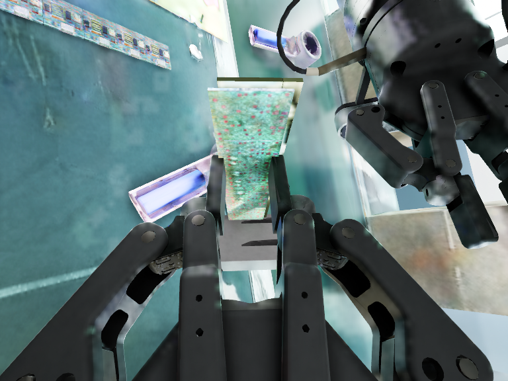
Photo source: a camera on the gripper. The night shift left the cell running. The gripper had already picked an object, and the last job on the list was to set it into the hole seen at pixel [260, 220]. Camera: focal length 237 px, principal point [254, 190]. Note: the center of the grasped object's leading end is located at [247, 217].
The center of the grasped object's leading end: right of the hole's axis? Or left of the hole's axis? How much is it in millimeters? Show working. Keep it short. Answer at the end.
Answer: Leading end at [247, 217], hole at [260, 220]
Gap along the axis ≈ 0.5 mm
Pushed straight in, it lands at [247, 217]
Its miss has a component of 13.3 px left
Scale that way ≈ 1.12 px/mm
Offset = 13.3 / 1.12 = 11.9 mm
Answer: left, 11.9 mm

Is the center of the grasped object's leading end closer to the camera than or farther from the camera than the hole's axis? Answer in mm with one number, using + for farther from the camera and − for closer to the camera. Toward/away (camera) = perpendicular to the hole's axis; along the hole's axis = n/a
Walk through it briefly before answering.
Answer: Leading end at [247, 217], hole at [260, 220]
Gap along the axis ≈ 0.5 mm
Pushed straight in, it lands at [247, 217]
Its miss has a component of 0.9 px farther from the camera
Scale that way ≈ 1.06 px/mm
Offset = 0.9 / 1.06 = 0.8 mm
Answer: 0.8

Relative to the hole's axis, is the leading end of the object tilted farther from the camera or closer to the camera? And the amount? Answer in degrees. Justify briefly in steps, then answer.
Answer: Leading end at [247, 217]
50 mm back along its center line: [248, 194]
If it were straight, that would be at [249, 193]
The difference has a component of 1.2 px closer to the camera
At about 1.28 px/mm, that's 1.2 / 1.28 = 0.9 mm
Its tail end leans asin(0.9 / 50) = 1° that way, so its leading end points farther from the camera
Answer: farther, 1°

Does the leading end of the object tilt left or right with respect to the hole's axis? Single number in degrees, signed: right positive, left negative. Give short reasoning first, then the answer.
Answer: Leading end at [247, 217]
50 mm back along its center line: [248, 194]
If it were straight, that would be at [249, 193]
The difference has a component of 0.2 px right
At about 1.42 px/mm, that's 0.2 / 1.42 = 0.1 mm
Its tail end leans asin(0.1 / 50) = 0° that way
Answer: 0

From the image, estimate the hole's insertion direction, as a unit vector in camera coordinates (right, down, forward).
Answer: [-0.04, 0.45, 0.89]

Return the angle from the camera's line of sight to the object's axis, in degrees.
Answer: 19°

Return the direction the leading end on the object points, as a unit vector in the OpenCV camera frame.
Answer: [-0.04, 0.43, 0.90]
